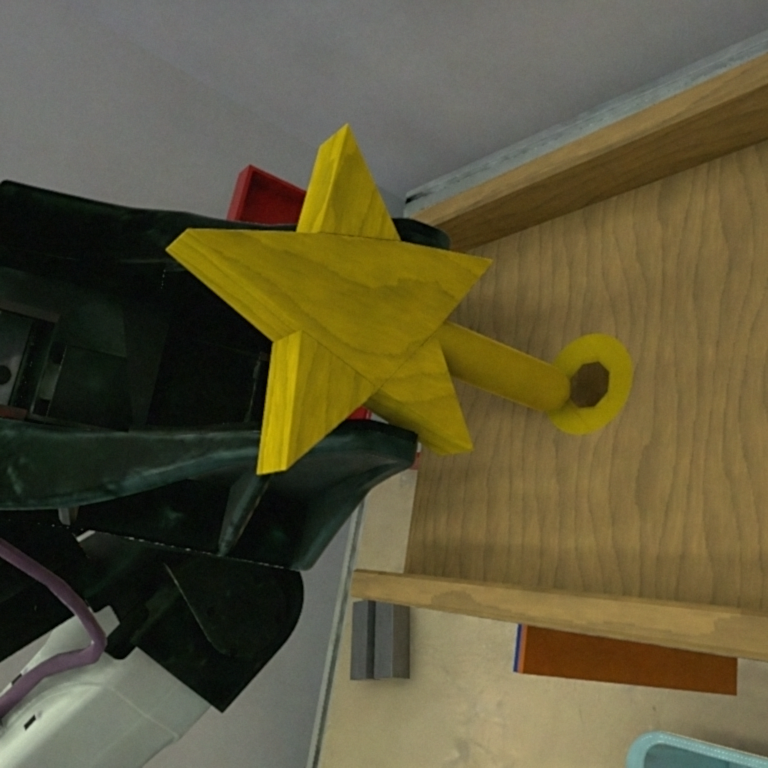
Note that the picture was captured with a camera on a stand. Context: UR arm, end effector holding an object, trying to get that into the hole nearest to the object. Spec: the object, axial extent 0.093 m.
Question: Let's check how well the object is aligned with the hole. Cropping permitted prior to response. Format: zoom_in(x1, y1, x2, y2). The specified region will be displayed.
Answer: zoom_in(400, 310, 640, 550)
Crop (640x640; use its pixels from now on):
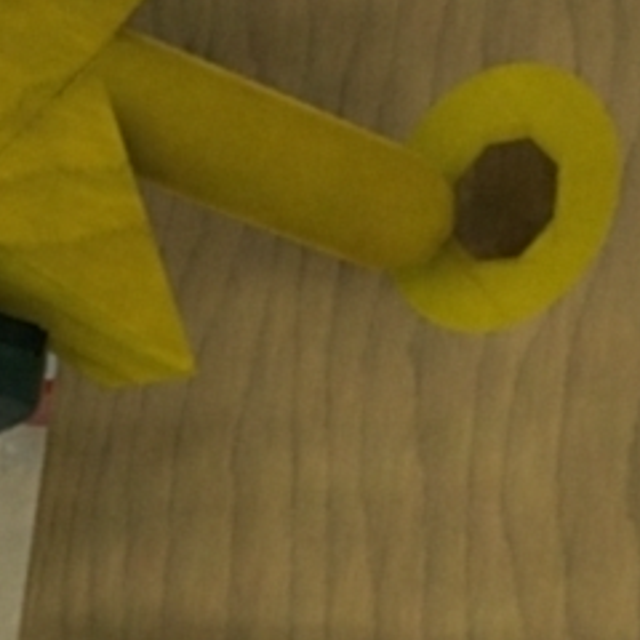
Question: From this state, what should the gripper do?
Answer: Swing the object's back end 2° toward the top of the picture and 4° nearer to the camera, pivoting on its leading end. Shift the object 0.0047 m toward the top of the picture and 0.0043 m nearer to the camera. Then guide it straight in.
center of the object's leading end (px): (420, 221)
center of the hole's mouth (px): (495, 196)
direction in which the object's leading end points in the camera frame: [0.81, 0.28, 0.52]
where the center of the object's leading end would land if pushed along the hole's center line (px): (436, 228)
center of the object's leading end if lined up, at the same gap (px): (479, 188)
